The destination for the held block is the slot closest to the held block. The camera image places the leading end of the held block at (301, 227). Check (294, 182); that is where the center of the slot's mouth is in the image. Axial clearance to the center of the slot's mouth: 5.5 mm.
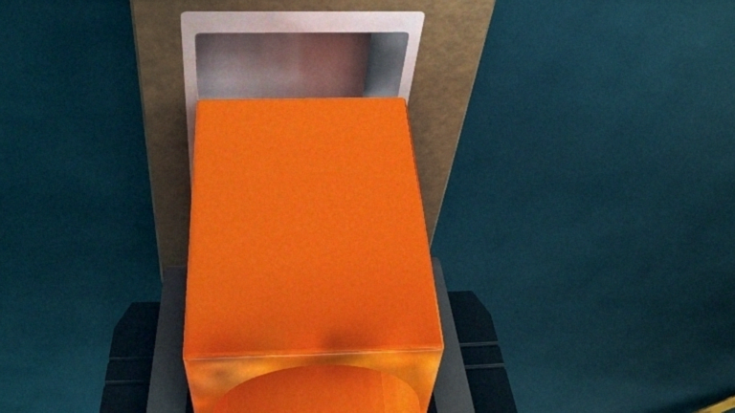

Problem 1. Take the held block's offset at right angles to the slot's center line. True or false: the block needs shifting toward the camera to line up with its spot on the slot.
True
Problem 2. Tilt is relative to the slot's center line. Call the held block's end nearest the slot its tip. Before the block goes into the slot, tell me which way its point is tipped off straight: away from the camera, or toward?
Toward
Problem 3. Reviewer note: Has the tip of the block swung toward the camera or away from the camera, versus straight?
The tip has swung 2° toward the camera.
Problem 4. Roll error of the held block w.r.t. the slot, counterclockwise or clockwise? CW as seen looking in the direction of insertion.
Counterclockwise
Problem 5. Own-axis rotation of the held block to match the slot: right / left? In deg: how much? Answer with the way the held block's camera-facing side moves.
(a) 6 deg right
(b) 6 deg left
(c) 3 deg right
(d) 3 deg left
c
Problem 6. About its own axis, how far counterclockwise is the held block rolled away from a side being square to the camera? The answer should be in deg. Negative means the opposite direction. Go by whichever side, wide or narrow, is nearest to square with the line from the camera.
-2
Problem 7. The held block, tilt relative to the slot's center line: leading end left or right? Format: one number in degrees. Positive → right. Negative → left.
4
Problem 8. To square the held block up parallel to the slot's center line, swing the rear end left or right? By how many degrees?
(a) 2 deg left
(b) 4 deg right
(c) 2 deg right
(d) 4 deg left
b
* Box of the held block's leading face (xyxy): [196, 95, 406, 325]
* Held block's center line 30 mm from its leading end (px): (308, 390)
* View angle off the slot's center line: 48 deg
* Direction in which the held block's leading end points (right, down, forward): [-0.08, -0.78, 0.62]
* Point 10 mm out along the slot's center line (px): (300, 228)
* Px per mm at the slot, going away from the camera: 4.0
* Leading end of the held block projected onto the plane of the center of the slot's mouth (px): (298, 203)
